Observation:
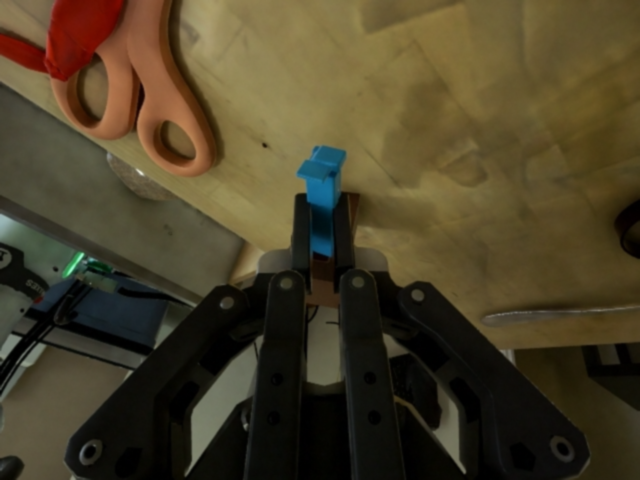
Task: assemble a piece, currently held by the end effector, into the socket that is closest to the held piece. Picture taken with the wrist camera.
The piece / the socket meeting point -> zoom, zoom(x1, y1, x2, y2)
zoom(270, 170, 390, 290)
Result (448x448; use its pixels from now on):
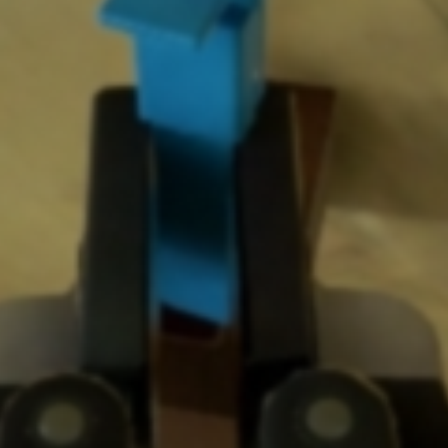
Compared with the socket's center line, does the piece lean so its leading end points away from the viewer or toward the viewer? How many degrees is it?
0°
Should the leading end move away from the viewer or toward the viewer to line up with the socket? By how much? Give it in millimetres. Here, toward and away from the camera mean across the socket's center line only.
Away, 2.9 mm
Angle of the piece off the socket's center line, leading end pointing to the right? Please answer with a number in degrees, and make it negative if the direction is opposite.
0
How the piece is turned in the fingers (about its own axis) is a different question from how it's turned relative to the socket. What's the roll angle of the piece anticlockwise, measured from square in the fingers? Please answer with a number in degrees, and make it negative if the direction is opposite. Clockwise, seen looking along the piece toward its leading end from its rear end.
-23
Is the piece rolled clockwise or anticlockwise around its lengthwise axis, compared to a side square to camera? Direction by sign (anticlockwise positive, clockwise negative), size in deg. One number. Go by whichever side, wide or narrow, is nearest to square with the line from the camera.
-24
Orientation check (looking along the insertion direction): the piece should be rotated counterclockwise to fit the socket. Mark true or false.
True
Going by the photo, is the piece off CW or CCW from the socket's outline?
It's off 10° CW.
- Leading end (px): (209, 291)
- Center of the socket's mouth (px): (177, 306)
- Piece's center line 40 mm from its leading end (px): (202, 79)
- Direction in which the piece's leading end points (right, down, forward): [0.03, 0.58, 0.81]
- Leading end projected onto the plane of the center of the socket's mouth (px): (210, 321)
